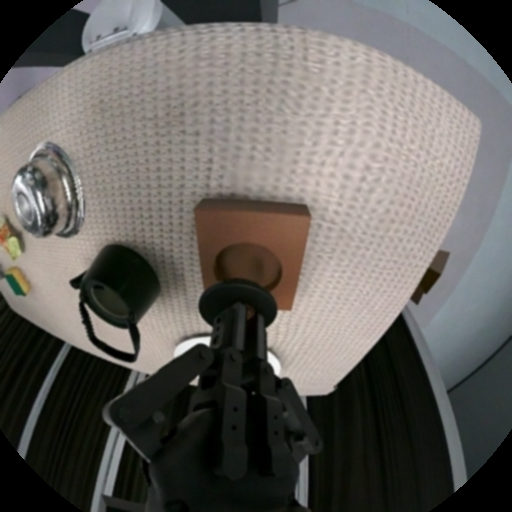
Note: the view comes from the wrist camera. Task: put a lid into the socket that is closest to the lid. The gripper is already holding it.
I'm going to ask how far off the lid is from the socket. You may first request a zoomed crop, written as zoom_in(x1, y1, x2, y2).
zoom_in(160, 200, 320, 360)
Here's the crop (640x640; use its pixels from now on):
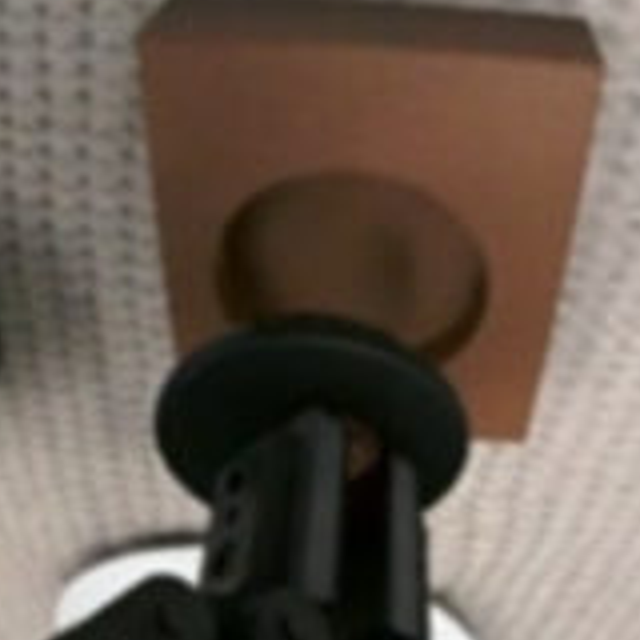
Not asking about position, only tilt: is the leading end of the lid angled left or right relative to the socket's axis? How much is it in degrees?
left, 3.5°
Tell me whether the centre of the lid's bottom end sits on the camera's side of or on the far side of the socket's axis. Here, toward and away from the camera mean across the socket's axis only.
far side
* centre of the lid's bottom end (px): x=314, y=403
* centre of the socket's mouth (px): x=349, y=289
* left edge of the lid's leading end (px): x=192, y=387
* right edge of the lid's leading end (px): x=434, y=416
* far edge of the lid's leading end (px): x=303, y=477
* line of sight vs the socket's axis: 39.5°
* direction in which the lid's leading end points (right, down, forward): [0.00, -0.57, 0.82]
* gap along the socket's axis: 29.0 mm
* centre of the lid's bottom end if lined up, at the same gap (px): x=334, y=385
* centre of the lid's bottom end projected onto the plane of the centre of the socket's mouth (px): x=330, y=308
